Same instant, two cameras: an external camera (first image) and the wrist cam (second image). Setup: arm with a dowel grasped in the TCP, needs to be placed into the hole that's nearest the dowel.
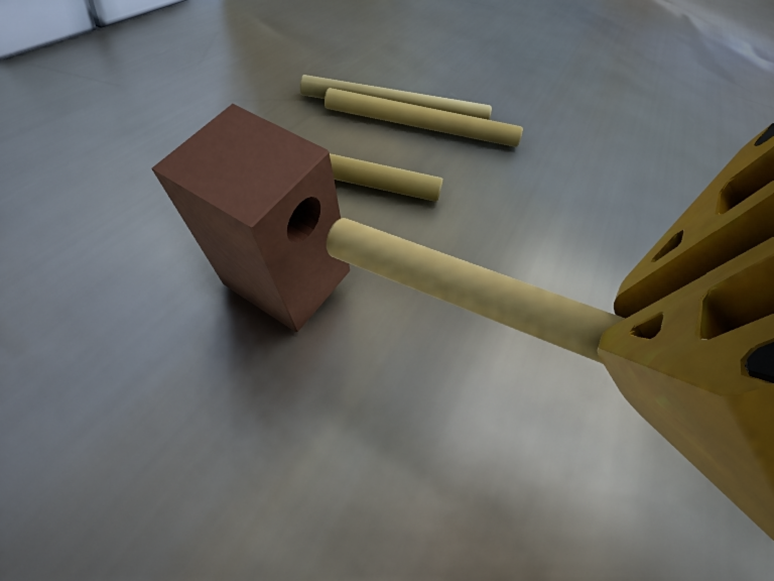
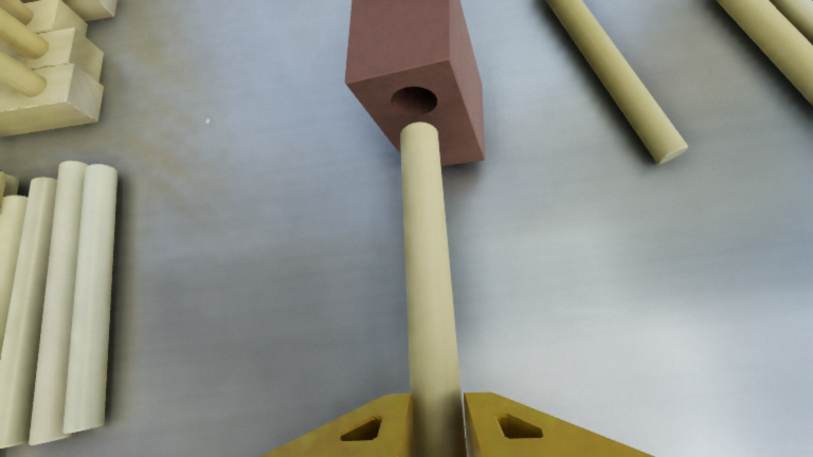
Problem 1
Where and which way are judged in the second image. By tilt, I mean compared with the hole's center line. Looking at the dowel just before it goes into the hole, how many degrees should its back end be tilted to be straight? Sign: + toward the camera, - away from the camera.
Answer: -7°
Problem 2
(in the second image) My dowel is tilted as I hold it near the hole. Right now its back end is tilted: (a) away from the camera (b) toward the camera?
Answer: b
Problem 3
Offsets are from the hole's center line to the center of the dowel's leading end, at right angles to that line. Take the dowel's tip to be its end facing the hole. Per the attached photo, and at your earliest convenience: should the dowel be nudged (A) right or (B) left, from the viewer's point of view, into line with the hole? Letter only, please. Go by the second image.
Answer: B
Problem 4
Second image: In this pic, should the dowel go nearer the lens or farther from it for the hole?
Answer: Nearer
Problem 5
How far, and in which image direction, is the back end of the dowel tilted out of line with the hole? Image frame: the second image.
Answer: 4° to the right
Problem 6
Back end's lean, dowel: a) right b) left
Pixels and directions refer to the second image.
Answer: a
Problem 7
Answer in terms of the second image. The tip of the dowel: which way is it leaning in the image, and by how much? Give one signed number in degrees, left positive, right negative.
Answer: 4°
